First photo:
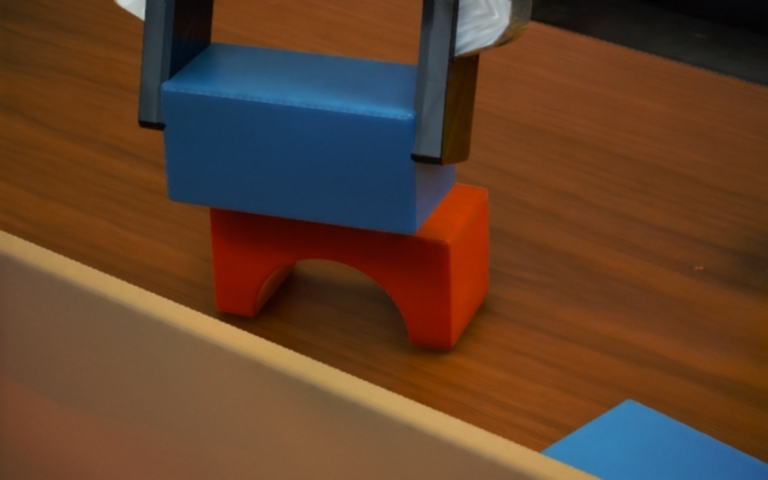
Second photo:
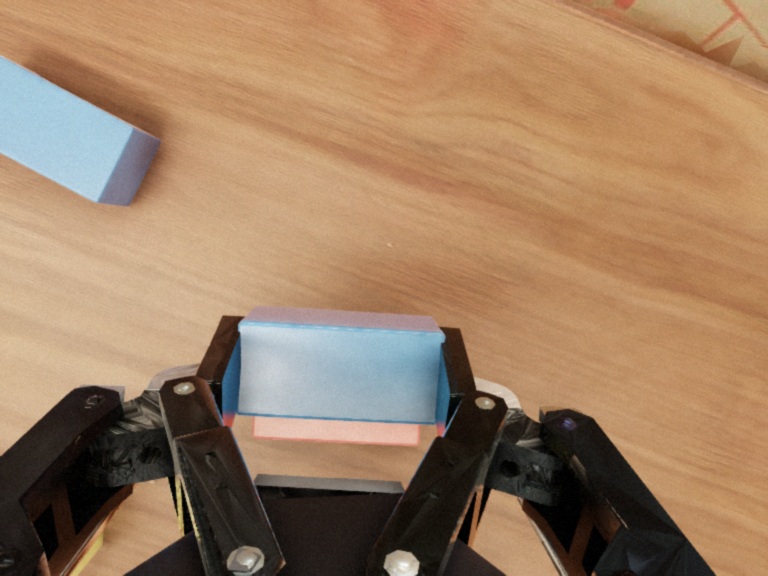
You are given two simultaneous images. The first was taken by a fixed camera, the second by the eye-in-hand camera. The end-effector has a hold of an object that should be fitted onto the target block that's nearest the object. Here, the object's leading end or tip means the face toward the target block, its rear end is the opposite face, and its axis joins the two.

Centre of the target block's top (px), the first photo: [349, 195]
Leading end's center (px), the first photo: [311, 194]
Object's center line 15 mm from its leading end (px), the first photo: [309, 133]
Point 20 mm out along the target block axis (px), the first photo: [347, 118]
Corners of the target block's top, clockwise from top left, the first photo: [255, 151], [489, 186], [451, 242], [208, 204]
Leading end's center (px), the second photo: [342, 351]
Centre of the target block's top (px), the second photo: [337, 403]
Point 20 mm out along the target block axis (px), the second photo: [334, 420]
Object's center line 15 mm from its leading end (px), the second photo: [341, 362]
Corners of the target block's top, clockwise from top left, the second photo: [253, 359], [423, 366], [419, 446], [251, 440]
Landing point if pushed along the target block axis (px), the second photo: [343, 345]
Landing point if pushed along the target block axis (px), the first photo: [313, 234]
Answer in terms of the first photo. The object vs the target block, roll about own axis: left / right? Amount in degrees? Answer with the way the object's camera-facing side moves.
1 degree left
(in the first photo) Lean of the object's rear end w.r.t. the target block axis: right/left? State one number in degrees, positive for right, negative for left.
-1
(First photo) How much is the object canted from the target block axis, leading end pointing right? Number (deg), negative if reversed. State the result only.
1
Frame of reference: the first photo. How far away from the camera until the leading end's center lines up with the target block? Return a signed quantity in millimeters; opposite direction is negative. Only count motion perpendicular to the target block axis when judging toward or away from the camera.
18.9
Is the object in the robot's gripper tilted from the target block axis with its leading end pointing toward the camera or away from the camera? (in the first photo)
Toward
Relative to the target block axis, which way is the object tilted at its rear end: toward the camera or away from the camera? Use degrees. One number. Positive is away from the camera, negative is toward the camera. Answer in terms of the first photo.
2
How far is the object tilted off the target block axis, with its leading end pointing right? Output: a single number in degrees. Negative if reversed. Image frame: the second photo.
-1
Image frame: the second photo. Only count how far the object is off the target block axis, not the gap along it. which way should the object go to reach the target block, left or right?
left
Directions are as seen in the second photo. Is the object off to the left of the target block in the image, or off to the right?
It's off to the right.
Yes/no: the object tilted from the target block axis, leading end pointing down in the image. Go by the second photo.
No
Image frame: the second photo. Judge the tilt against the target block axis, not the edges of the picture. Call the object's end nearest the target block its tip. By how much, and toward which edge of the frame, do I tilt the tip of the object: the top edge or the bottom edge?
2° toward the bottom edge
